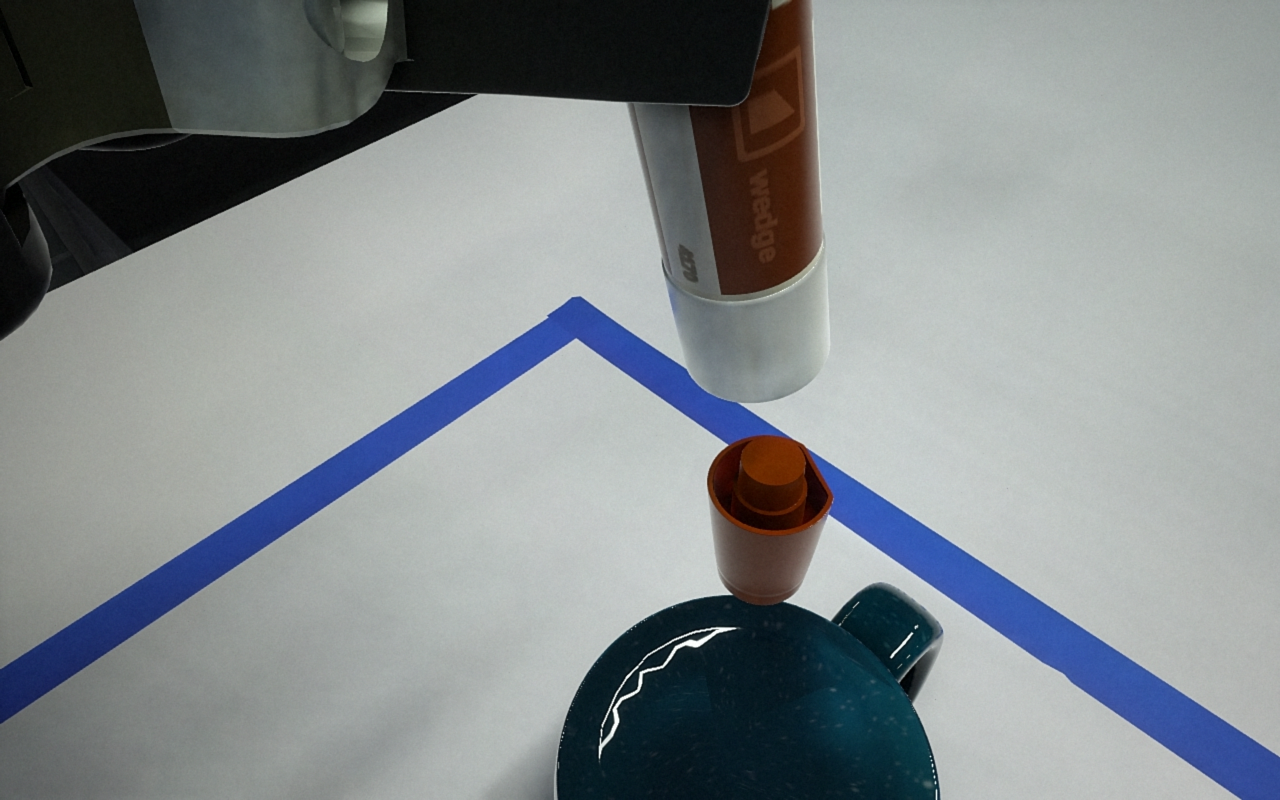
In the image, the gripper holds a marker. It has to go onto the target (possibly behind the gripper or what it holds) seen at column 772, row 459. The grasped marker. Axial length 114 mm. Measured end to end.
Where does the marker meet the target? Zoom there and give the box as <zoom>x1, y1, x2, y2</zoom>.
<zoom>490, 40, 1070, 620</zoom>
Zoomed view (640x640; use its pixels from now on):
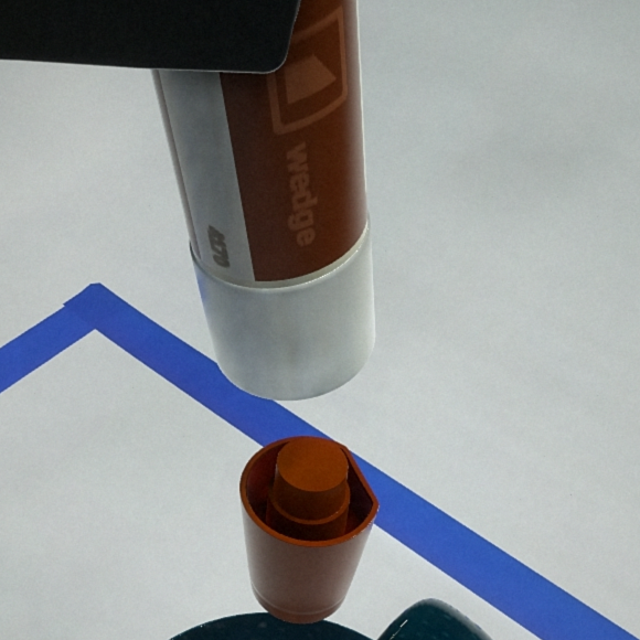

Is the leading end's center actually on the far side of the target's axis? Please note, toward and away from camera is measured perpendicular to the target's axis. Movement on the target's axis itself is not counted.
no

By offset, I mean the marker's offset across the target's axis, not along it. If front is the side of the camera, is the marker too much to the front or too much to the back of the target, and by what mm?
Too much to the front, 1.7 mm.

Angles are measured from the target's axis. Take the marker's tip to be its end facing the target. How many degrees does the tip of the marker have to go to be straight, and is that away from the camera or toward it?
5°, toward the camera

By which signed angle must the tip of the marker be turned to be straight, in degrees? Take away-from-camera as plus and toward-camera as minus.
-5°

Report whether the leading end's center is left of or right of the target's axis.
left

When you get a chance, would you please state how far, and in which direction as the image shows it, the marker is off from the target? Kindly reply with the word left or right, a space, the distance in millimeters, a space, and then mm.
left 3.7 mm

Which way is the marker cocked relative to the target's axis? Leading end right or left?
right

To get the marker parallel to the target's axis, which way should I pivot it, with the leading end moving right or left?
left
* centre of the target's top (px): [312, 463]
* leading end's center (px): [293, 340]
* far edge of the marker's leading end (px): [299, 284]
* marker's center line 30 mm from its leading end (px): [261, 108]
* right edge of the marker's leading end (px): [375, 339]
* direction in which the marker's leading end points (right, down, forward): [0.20, 0.63, 0.75]
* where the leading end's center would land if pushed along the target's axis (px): [282, 470]
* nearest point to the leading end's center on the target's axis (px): [327, 332]
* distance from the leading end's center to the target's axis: 4.0 mm
